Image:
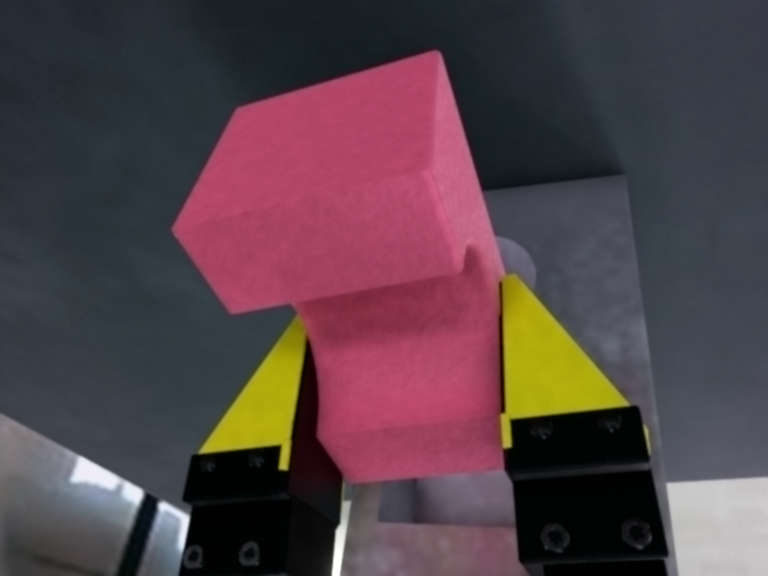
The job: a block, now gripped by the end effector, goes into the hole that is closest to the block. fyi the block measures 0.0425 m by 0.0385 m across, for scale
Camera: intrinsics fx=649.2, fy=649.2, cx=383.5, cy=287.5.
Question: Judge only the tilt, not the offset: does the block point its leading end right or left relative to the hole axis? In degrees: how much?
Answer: 0°
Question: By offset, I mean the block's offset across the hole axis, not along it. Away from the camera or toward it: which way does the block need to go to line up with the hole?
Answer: away
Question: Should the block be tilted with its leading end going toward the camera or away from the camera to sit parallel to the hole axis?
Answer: Away
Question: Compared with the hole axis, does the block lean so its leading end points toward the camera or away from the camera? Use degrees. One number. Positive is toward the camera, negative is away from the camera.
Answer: 8
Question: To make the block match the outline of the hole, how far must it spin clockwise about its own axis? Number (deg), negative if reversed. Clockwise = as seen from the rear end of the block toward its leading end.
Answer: 5
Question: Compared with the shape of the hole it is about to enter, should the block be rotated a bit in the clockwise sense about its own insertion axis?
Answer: Yes
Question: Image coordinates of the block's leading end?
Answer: (439, 404)
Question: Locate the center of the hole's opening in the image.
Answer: (463, 451)
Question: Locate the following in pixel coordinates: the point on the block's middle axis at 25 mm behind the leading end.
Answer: (408, 336)
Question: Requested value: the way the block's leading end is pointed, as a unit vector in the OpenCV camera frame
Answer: [0.33, 0.70, 0.63]
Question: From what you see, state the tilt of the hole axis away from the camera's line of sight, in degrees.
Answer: 27
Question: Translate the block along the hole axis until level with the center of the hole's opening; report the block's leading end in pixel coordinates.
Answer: (465, 461)
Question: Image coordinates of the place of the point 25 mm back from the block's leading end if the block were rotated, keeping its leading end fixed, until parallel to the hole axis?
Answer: (413, 348)
